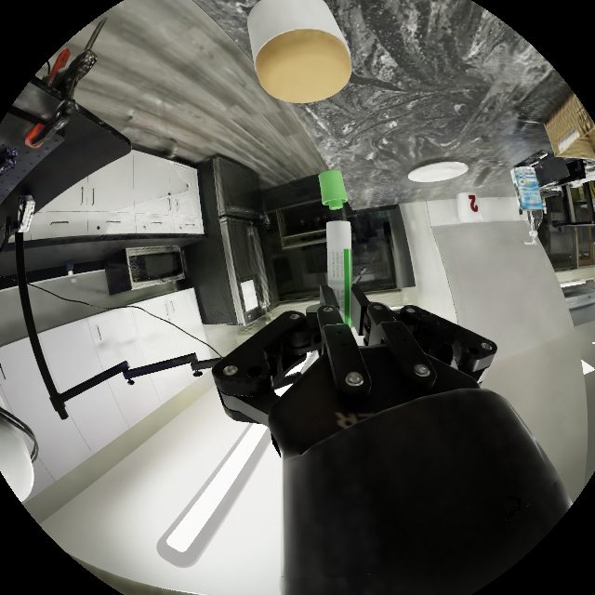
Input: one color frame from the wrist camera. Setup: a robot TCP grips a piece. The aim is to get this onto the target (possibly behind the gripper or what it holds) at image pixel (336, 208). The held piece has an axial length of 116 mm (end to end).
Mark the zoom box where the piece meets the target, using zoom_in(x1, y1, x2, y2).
zoom_in(300, 170, 400, 270)
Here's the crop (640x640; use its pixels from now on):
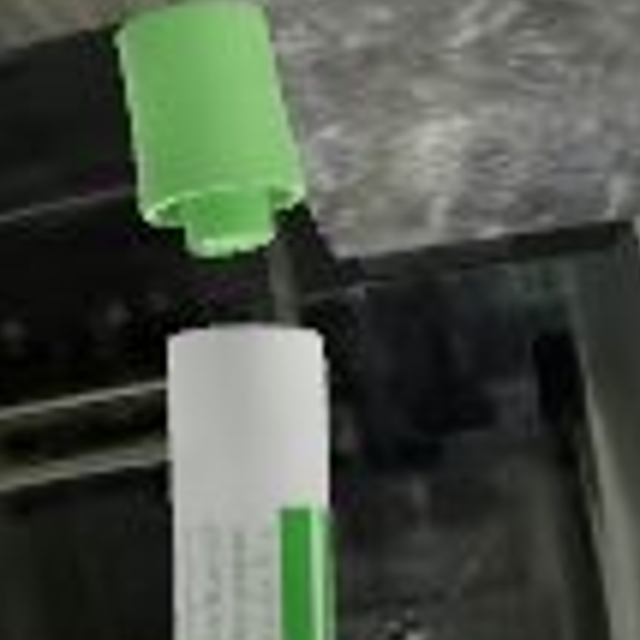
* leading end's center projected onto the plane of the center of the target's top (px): [227, 238]
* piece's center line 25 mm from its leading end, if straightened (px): [281, 561]
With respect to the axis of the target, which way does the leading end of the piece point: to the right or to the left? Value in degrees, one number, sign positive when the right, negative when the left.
7
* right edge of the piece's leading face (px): [322, 334]
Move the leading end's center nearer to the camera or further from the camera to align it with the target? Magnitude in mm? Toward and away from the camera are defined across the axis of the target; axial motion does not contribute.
Can't tell exactly from this view: somewhere between 2.0 mm nearer and 13.0 mm further. A closer look or another angle would help.
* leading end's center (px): [244, 336]
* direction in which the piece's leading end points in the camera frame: [-0.04, -0.99, -0.17]
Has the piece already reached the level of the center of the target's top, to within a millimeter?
no
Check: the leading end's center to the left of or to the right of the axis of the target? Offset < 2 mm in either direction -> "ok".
ok
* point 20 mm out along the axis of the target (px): [262, 418]
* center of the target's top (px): [232, 245]
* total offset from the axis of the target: 4.8 mm
